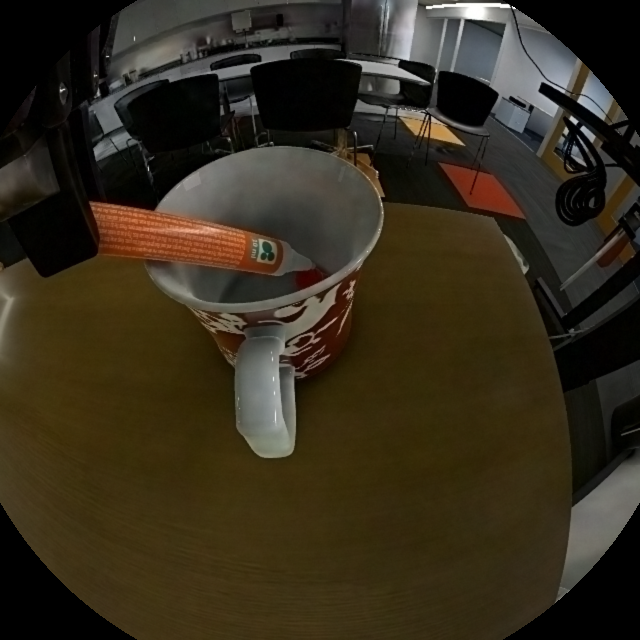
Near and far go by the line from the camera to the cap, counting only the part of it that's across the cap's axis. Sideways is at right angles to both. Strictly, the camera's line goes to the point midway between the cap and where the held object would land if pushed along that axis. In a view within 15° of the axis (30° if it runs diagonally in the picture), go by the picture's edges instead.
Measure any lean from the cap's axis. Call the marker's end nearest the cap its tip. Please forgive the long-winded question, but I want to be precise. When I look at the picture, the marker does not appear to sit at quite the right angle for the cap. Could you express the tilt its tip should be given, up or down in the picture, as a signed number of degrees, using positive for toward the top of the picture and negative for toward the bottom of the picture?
-5°
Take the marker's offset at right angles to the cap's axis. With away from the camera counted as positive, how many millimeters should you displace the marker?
4.9 mm
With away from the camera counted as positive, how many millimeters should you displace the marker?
4.9 mm
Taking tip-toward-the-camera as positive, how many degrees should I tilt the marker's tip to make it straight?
-4 degrees
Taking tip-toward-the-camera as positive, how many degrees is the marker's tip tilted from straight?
4 degrees
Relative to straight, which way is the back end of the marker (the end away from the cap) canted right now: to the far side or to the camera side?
Far side
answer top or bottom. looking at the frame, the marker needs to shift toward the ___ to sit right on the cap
bottom
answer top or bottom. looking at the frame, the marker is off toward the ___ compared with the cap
top
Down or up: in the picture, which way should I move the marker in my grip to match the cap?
down
